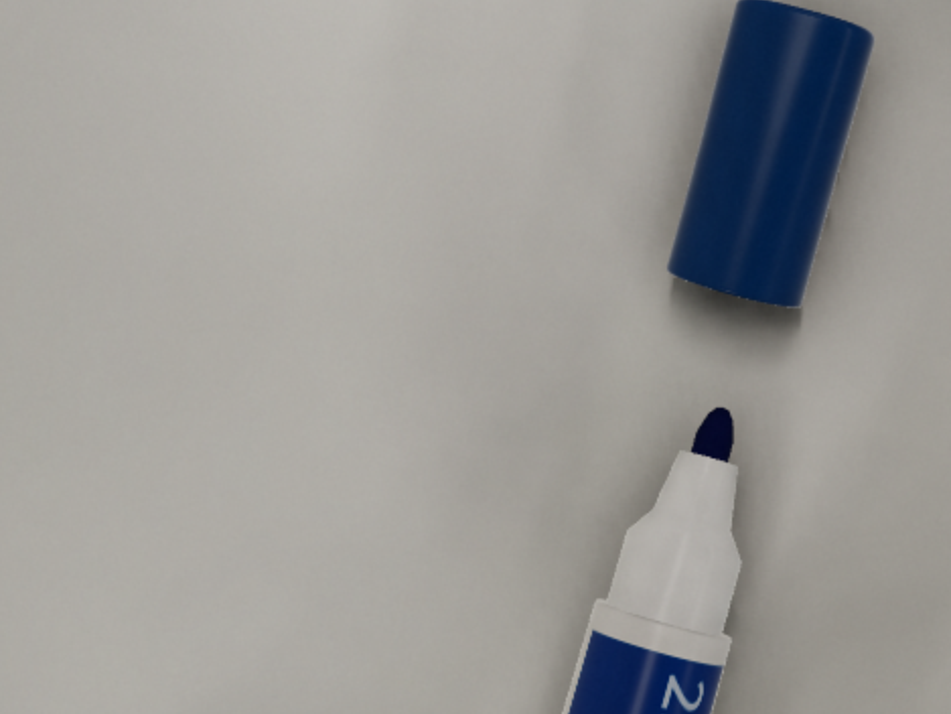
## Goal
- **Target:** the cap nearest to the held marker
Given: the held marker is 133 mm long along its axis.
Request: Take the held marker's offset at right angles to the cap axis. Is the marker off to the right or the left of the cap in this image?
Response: The right
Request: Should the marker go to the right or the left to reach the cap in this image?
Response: The left
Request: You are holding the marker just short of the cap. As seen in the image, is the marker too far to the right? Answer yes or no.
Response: Yes
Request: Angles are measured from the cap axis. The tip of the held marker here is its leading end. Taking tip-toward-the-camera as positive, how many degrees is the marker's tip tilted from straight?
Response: -14 degrees
